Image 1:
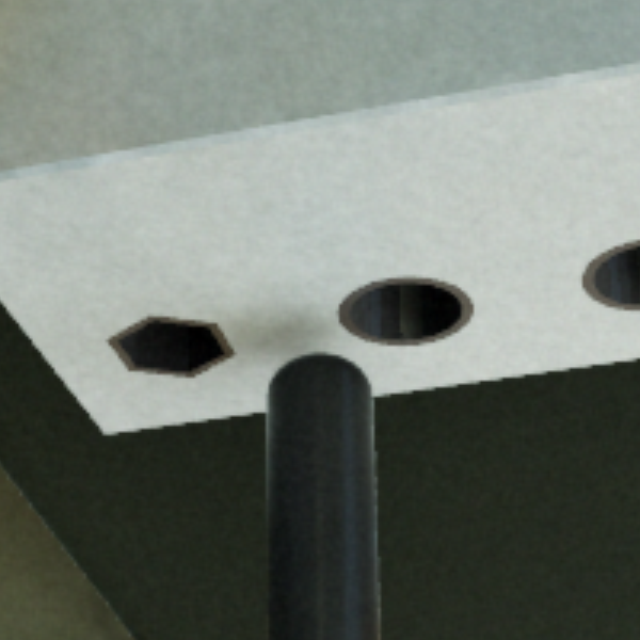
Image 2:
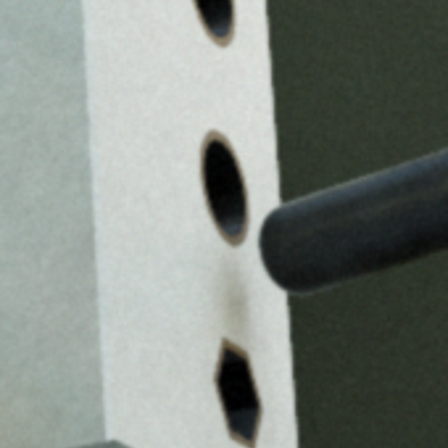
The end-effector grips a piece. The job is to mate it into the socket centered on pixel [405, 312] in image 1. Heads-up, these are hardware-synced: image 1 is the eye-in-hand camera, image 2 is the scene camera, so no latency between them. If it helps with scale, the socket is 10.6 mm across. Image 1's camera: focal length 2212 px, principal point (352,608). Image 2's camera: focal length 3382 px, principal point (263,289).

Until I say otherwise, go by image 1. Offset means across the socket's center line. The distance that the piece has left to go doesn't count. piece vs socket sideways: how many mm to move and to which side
8.3 mm, right
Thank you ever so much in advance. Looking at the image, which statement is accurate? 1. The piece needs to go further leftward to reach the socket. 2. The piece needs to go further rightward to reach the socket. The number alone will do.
2
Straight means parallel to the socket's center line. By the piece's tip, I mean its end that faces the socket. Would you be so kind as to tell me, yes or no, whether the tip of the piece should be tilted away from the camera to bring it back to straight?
No
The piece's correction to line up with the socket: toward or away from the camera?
Toward
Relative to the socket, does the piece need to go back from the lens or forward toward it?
Forward toward the lens, 2.5 mm.
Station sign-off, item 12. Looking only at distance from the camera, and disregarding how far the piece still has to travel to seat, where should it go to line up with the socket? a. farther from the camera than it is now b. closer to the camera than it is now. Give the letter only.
b
